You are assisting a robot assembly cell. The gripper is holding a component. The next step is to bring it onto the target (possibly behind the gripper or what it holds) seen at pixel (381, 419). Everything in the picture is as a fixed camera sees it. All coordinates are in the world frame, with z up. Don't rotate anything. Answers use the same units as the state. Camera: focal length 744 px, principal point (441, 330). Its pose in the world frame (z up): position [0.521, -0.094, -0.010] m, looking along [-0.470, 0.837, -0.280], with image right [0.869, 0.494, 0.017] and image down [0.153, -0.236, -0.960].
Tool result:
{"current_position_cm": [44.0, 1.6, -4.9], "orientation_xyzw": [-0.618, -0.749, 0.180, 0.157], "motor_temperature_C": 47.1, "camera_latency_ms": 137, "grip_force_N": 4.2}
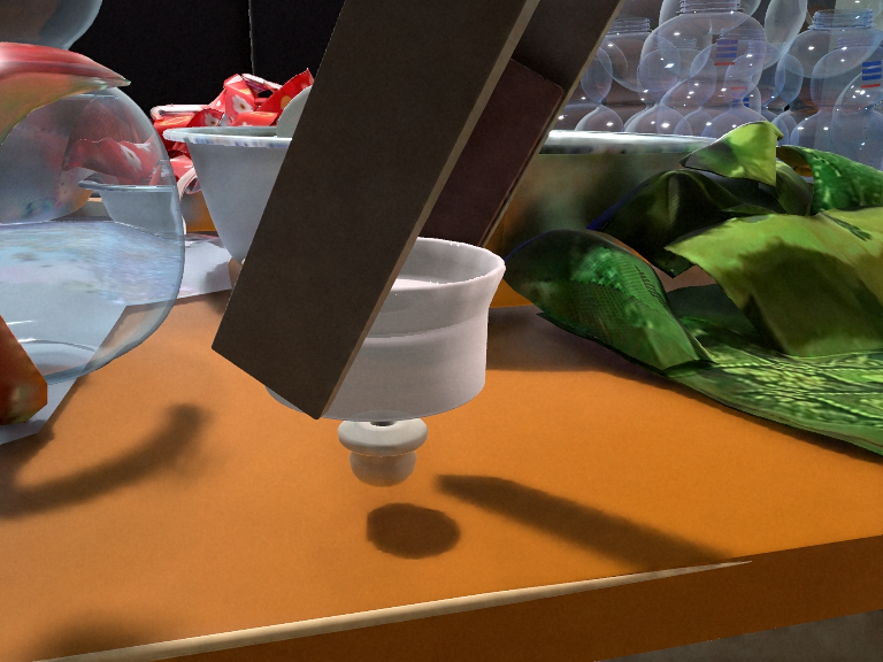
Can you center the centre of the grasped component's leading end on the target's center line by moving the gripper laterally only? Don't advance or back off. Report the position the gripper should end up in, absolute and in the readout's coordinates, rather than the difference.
[44.2, 1.5, -4.9]
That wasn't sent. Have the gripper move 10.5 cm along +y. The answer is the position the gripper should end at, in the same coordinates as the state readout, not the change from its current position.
[44.0, 12.1, -4.9]
